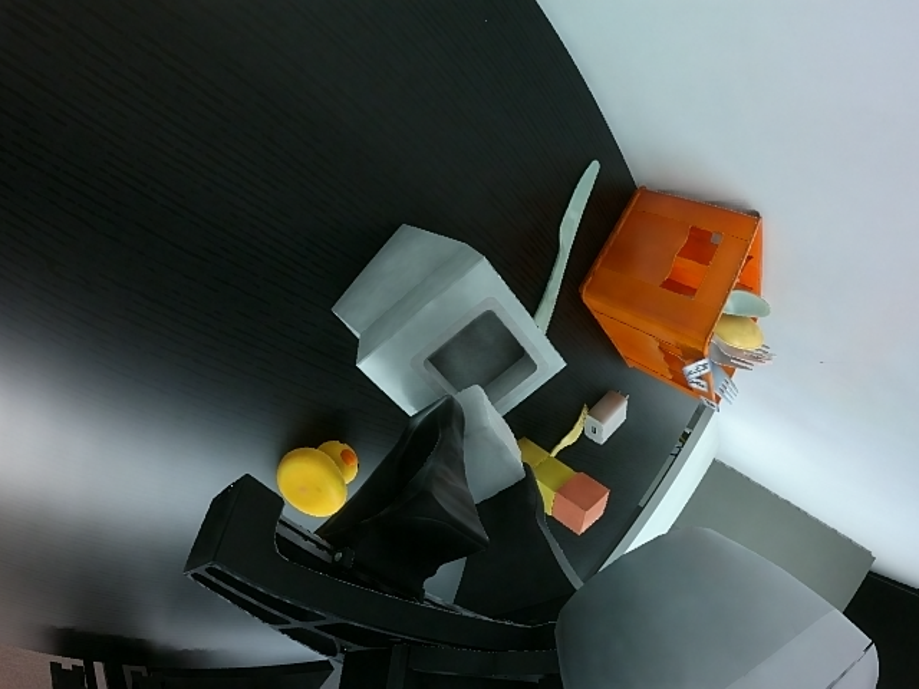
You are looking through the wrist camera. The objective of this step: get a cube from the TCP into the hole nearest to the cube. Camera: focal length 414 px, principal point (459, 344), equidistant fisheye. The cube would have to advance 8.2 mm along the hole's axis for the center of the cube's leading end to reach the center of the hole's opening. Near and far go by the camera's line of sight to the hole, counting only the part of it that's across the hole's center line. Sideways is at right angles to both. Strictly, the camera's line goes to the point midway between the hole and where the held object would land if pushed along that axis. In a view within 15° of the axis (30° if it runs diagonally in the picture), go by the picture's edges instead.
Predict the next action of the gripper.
Tilt the cube's tail end 4° right, pivoting on its leading end. Roll it 7° counterclockwise, as seen from its tail end. Shift the cube 17.3 mm right and 18.8 mm closer to the camera. Then push it straight in.
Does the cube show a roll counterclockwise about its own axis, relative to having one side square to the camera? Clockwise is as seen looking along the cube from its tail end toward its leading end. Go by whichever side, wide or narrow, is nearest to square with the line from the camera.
Yes
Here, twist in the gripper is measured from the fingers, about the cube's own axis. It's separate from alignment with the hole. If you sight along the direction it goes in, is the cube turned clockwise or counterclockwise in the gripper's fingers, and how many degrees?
Clockwise, 9 degrees
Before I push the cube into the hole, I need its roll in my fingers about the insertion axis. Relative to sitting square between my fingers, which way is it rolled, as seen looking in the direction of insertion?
Clockwise
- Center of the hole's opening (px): (482, 366)
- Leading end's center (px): (462, 427)
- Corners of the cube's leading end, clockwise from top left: (407, 419), (477, 379), (515, 435), (450, 469)
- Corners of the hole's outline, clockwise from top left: (419, 364), (490, 305), (540, 367), (474, 419)
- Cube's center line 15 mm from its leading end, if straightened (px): (470, 448)
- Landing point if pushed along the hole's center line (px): (459, 417)
